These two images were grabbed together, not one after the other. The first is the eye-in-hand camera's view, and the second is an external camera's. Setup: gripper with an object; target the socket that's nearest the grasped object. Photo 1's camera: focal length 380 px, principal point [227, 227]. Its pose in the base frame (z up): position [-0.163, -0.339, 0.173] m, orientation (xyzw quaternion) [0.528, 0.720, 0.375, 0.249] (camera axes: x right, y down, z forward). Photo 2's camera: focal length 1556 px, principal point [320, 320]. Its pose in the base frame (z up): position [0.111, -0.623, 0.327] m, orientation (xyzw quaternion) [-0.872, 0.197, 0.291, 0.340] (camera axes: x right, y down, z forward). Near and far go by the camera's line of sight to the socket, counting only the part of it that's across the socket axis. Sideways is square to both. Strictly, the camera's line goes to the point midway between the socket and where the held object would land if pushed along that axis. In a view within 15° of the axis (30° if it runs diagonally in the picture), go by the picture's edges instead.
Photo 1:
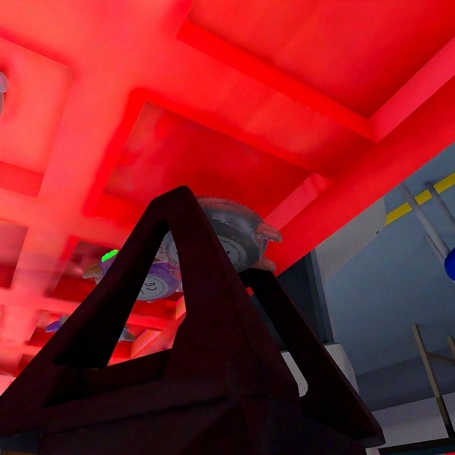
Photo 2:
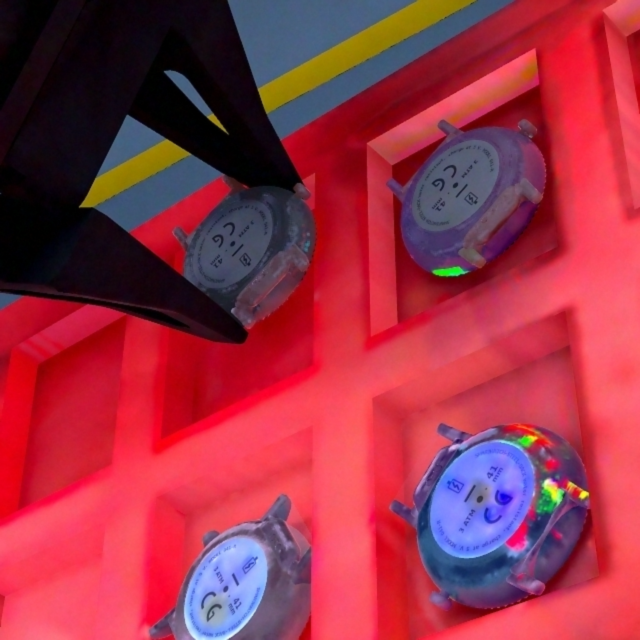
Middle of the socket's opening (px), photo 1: [209, 197]
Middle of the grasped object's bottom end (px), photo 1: [210, 229]
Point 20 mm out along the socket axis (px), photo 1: [209, 244]
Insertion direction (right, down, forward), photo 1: [-0.04, -0.80, 0.59]
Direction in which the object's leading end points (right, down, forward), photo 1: [0.07, -0.82, 0.57]
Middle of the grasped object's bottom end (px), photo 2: [256, 262]
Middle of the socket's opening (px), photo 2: [239, 304]
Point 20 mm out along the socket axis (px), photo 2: [189, 269]
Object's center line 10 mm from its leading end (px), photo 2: [234, 245]
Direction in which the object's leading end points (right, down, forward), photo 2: [0.58, 0.45, 0.68]
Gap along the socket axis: 4.9 mm
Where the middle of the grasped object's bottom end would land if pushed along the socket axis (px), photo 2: [268, 271]
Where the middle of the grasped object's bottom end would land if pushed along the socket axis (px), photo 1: [210, 219]
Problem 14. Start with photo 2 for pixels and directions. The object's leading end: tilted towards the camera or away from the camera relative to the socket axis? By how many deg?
Away, 6.3°
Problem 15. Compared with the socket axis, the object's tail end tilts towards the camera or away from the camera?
Towards
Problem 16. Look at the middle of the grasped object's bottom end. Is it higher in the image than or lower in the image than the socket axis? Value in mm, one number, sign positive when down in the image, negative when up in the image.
-12.3
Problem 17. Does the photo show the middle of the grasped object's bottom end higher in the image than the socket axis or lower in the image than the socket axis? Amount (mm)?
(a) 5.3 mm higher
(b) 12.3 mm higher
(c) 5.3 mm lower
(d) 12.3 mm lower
b
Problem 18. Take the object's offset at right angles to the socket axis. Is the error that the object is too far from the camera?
No
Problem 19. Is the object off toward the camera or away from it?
toward
